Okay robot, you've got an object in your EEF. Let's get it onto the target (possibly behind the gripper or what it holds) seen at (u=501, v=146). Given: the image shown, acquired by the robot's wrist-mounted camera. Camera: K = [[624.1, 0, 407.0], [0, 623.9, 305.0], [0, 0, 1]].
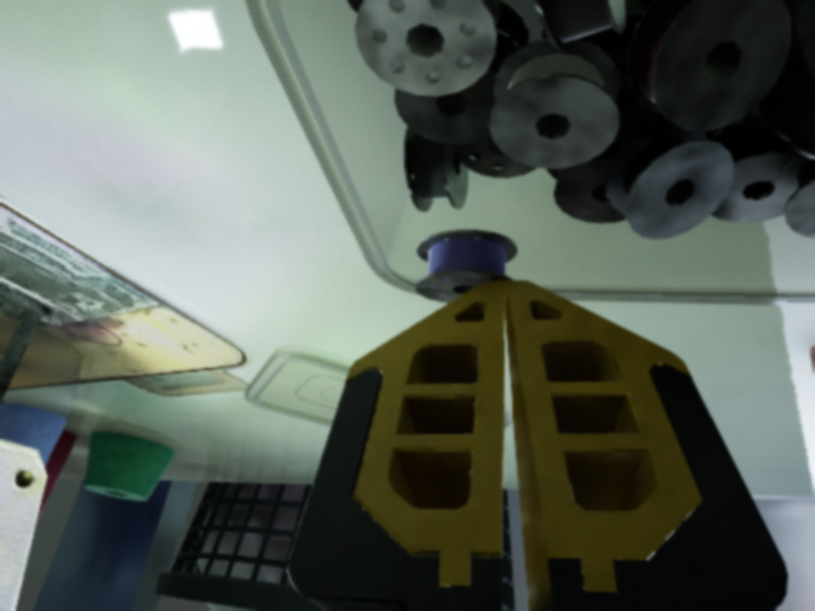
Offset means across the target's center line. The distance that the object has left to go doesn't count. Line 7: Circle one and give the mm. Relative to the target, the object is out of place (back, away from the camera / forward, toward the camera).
Back, away from the camera, 7 mm
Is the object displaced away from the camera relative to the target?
Yes
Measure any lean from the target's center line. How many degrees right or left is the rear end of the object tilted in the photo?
5.3° right.
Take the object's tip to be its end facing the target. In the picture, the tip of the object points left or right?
left
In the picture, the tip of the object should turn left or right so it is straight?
right
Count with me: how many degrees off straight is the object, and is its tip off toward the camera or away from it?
11.6 degrees, toward the camera.
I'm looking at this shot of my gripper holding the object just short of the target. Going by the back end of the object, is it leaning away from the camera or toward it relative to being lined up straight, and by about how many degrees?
Away from the camera, 11.6°
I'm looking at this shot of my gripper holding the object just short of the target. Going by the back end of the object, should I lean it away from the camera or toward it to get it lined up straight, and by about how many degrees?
Toward the camera, 11.6°
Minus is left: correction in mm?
5 mm
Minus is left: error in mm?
-5 mm
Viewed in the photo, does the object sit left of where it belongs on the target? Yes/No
Yes
